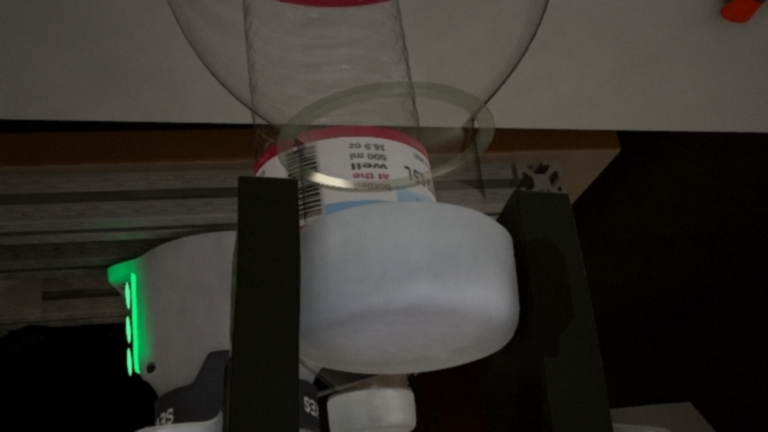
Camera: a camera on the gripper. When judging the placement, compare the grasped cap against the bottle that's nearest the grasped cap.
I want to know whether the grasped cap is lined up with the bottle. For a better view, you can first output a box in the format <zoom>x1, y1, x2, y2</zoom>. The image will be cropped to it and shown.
<zoom>230, 92, 570, 432</zoom>
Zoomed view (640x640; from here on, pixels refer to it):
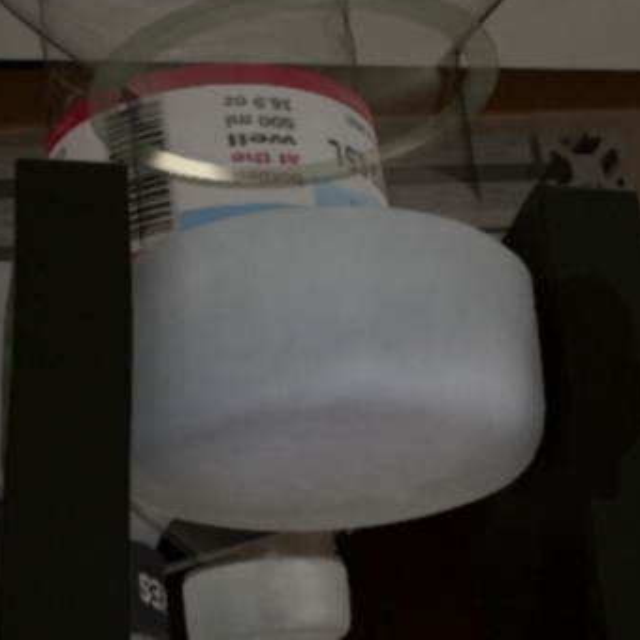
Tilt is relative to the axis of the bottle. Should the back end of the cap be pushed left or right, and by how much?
Right, 3.1°
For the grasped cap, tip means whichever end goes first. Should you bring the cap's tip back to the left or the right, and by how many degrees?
The left, 3.1°
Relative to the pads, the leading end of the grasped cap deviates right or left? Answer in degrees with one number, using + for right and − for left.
-0.7
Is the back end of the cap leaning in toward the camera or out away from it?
toward
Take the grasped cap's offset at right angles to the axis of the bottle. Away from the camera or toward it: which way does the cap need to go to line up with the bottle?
toward
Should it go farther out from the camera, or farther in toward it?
Farther in toward the camera, 2.1 mm.
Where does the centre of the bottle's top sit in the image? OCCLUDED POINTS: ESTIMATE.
[311, 237]
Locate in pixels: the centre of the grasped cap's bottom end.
[314, 304]
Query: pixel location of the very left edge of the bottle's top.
[140, 259]
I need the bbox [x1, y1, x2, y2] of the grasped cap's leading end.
[96, 200, 530, 384]
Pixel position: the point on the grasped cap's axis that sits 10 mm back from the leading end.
[323, 450]
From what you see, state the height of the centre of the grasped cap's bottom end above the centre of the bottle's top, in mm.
3.8
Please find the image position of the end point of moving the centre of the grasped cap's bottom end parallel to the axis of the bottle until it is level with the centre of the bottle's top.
[307, 251]
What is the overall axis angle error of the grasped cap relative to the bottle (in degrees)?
5.3
